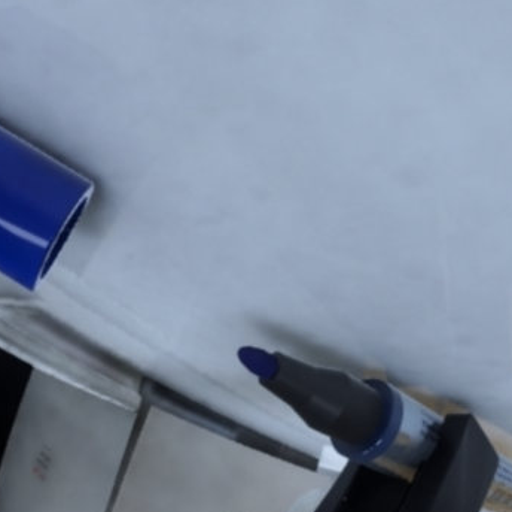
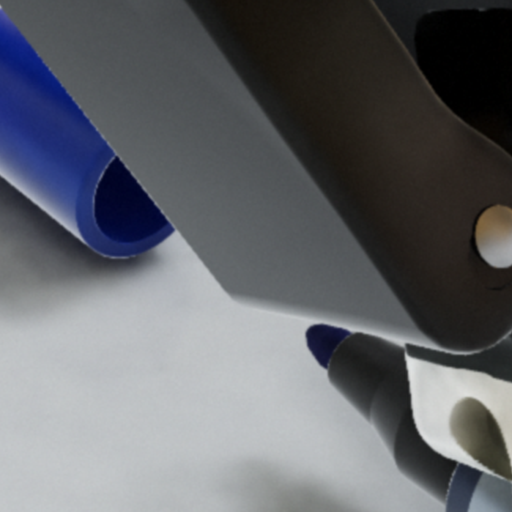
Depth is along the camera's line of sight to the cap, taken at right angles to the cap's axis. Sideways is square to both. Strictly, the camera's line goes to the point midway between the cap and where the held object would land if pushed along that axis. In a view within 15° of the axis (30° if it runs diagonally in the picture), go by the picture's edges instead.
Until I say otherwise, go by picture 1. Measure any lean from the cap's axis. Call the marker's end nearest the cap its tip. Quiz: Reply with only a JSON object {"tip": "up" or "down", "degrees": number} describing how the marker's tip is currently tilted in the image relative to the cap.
{"tip": "up", "degrees": 2}
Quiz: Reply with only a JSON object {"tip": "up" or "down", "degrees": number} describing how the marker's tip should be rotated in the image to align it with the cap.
{"tip": "down", "degrees": 2}
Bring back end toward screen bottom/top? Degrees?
Toward screen top, 2°
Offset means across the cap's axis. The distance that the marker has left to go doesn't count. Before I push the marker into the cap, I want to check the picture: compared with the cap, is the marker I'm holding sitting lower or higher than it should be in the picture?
lower
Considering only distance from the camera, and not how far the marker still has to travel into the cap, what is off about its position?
It is too far from the camera
